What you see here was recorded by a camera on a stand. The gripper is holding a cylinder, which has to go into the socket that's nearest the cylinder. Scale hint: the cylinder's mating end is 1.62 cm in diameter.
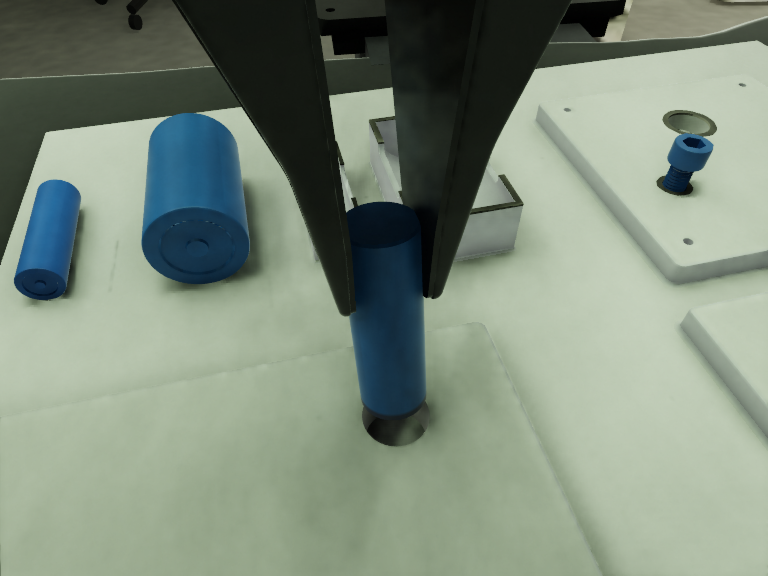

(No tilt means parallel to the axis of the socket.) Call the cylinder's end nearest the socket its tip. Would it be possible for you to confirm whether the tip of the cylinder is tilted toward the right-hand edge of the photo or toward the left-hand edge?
It is tilted toward the right-hand edge.

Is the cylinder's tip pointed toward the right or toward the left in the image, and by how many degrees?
Toward the right, 3°

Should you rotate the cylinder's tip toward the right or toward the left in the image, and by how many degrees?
Toward the left, 3°

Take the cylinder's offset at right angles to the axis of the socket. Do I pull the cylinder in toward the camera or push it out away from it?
Pull it in toward the camera, 2.0 mm.

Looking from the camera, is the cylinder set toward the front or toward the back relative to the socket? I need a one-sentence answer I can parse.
It is set toward the back.

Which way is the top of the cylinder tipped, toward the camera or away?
away

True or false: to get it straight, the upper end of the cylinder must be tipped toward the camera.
True
